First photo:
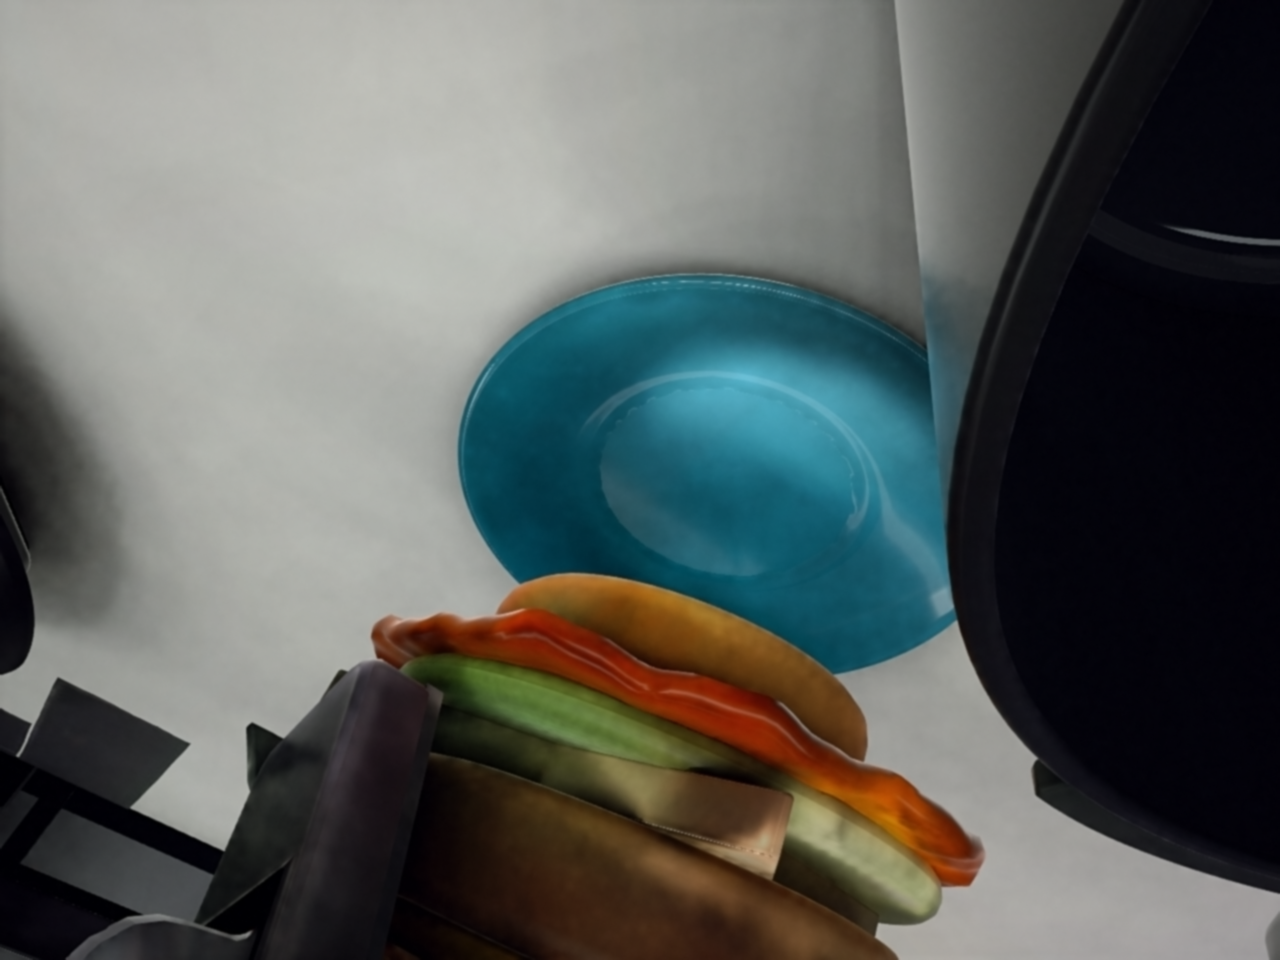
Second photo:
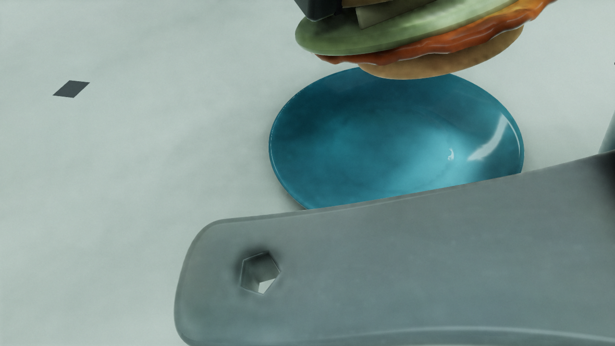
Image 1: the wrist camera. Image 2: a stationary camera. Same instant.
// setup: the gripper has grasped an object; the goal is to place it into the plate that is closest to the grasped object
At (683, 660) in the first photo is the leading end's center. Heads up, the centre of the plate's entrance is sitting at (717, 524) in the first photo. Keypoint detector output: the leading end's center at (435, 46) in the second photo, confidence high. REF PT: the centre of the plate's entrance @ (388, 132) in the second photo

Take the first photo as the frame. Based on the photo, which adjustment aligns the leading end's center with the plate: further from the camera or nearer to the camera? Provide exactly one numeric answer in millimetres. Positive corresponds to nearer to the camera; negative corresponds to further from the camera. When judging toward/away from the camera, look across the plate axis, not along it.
-13.3
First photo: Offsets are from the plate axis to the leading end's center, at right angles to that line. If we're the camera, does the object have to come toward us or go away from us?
away from us
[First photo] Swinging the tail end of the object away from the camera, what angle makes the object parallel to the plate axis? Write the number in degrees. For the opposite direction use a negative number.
-15.4
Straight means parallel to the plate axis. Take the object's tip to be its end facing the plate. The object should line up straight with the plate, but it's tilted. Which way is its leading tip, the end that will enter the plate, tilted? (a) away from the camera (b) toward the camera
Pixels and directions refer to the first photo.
b
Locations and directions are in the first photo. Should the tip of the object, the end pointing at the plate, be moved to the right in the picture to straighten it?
No
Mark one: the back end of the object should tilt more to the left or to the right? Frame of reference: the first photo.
right
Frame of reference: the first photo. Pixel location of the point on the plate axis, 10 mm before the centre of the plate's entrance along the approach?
(709, 565)
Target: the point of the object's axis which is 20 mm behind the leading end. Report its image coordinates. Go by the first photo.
(633, 803)
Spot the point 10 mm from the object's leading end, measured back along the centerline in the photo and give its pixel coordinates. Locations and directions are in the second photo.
(431, 16)
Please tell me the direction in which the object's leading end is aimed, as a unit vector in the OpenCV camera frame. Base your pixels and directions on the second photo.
[0.29, 0.79, 0.54]
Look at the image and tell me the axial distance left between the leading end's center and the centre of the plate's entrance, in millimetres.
39.4 mm
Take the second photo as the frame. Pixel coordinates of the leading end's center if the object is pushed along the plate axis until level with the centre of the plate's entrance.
(422, 136)
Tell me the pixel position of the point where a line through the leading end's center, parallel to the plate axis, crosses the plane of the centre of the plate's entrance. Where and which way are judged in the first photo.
(724, 471)
